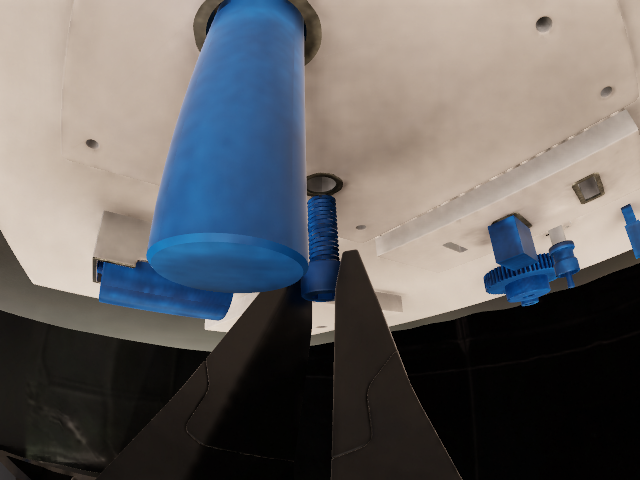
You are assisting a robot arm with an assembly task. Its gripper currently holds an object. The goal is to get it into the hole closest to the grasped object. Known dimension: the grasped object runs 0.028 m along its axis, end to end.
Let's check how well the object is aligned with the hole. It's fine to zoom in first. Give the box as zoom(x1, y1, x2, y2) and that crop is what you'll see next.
zoom(230, 140, 420, 330)
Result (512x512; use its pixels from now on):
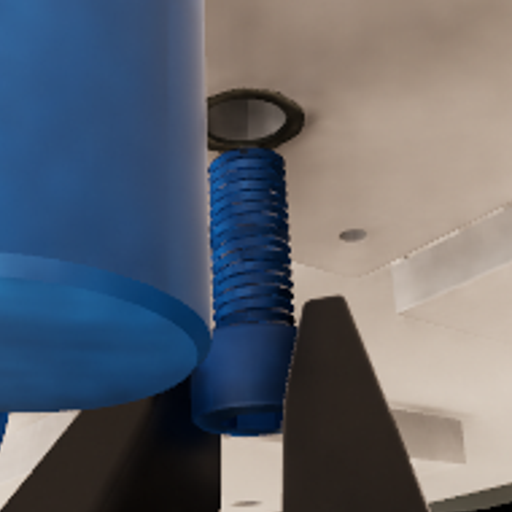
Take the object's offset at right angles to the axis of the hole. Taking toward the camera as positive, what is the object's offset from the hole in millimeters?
-5 mm
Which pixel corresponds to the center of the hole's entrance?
[243, 123]
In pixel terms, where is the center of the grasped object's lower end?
[246, 164]
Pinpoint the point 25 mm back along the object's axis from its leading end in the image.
[256, 391]
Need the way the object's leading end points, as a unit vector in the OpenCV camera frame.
[-0.04, -0.92, 0.39]
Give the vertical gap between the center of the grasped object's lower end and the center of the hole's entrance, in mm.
2 mm
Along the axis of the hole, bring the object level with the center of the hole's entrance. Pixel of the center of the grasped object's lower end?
[245, 146]
